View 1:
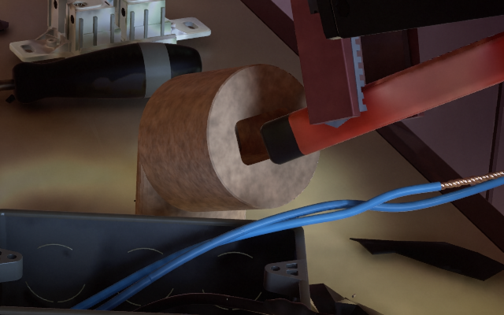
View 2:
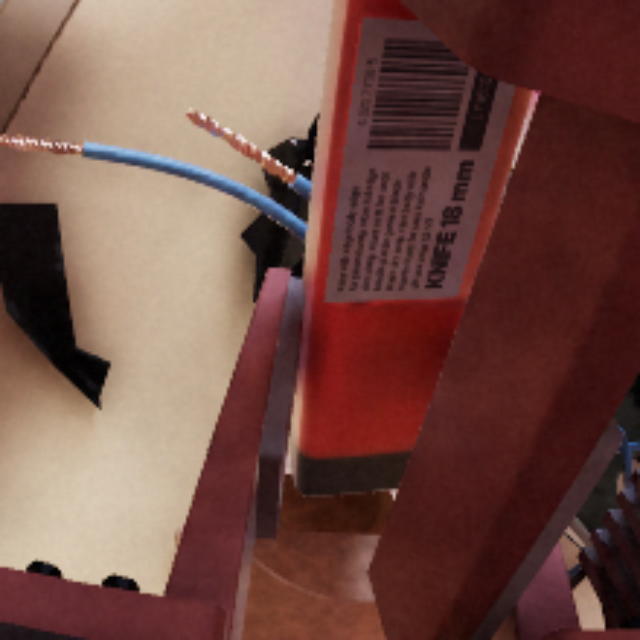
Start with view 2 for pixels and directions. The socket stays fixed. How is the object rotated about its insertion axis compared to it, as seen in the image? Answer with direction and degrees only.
counterclockwise 2 degrees

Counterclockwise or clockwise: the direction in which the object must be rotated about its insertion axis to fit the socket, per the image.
clockwise

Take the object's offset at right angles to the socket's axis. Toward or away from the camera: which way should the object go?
Toward the camera

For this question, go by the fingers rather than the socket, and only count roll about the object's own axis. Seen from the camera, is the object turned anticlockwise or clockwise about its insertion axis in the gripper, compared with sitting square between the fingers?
Anticlockwise

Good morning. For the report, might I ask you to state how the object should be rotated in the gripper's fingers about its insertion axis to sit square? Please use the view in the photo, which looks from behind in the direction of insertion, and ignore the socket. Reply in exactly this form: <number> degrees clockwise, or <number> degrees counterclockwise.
13 degrees clockwise

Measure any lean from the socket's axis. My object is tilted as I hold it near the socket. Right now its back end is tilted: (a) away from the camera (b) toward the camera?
b

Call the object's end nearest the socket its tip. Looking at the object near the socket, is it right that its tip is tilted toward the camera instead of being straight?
No

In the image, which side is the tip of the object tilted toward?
Right

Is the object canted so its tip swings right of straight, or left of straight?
Right

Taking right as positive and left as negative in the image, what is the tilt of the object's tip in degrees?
6°

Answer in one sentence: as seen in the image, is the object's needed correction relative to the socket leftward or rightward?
Its needed correction is rightward.

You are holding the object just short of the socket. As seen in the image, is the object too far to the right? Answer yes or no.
No

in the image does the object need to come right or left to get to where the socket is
right
